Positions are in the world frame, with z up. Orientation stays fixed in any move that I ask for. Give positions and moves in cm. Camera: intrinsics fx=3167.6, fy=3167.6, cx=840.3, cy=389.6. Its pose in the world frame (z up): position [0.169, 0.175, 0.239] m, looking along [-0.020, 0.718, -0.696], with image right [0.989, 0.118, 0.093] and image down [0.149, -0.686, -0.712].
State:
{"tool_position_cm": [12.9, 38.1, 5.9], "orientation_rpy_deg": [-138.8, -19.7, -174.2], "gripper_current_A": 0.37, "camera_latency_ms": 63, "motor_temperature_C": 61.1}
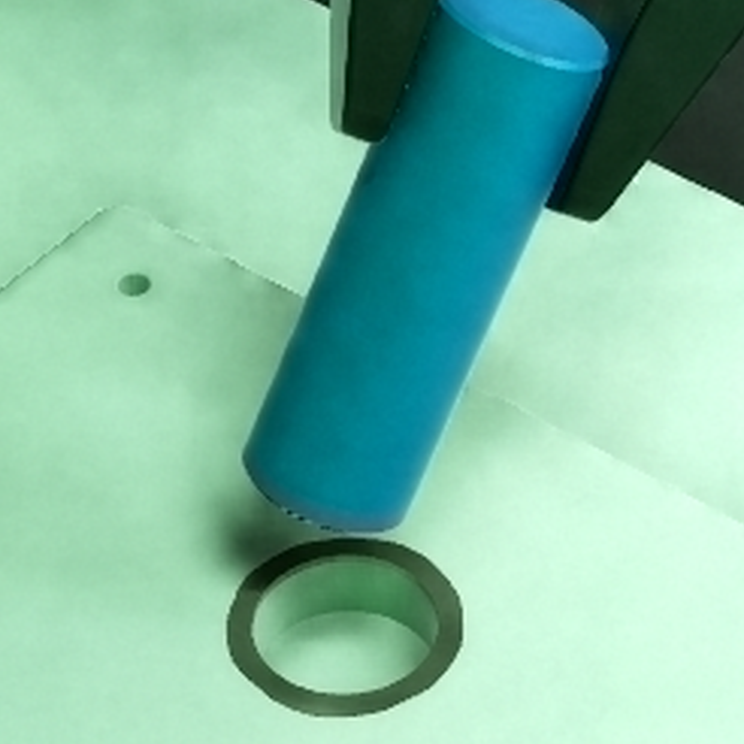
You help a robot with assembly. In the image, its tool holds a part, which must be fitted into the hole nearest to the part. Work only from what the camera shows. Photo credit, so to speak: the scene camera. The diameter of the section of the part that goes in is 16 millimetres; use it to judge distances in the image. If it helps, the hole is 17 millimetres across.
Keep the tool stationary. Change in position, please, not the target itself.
[0.0, 0.0, 0.0]
